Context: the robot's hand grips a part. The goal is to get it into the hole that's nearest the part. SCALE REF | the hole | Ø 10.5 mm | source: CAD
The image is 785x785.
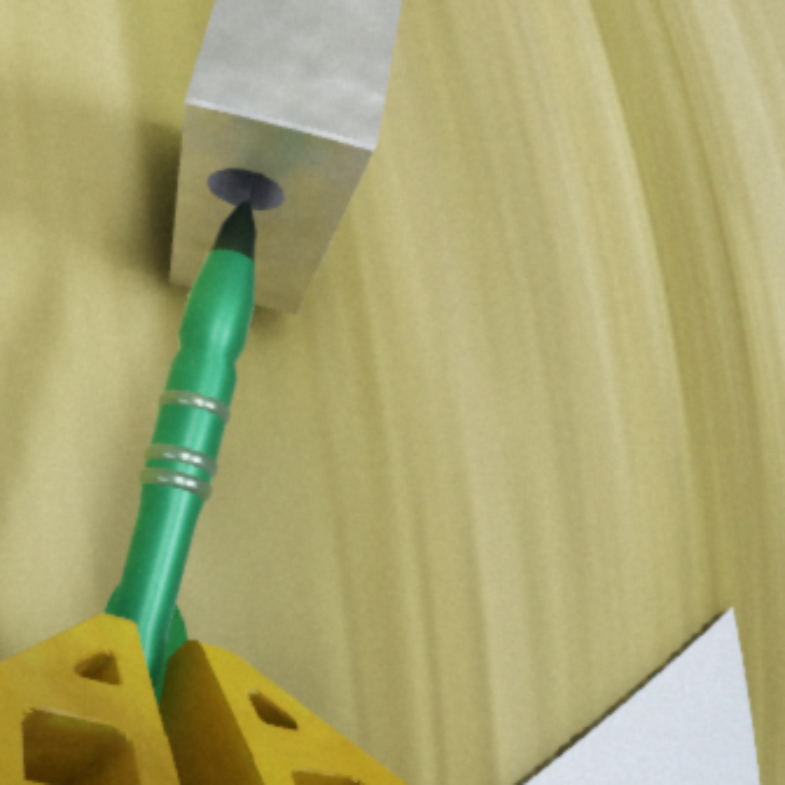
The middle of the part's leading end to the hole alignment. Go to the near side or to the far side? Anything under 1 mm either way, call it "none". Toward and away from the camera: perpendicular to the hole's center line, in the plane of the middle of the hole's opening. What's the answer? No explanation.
Near side

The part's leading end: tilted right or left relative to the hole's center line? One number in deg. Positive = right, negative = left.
0
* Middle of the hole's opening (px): [245, 190]
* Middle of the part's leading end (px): [245, 204]
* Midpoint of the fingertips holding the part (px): [136, 649]
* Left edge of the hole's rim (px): [206, 180]
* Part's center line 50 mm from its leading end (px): [155, 563]
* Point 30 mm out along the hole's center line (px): [192, 399]

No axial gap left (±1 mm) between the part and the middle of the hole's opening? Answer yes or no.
Yes
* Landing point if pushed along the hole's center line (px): [245, 203]
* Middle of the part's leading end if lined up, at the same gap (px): [245, 190]
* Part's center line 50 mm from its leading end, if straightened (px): [154, 563]
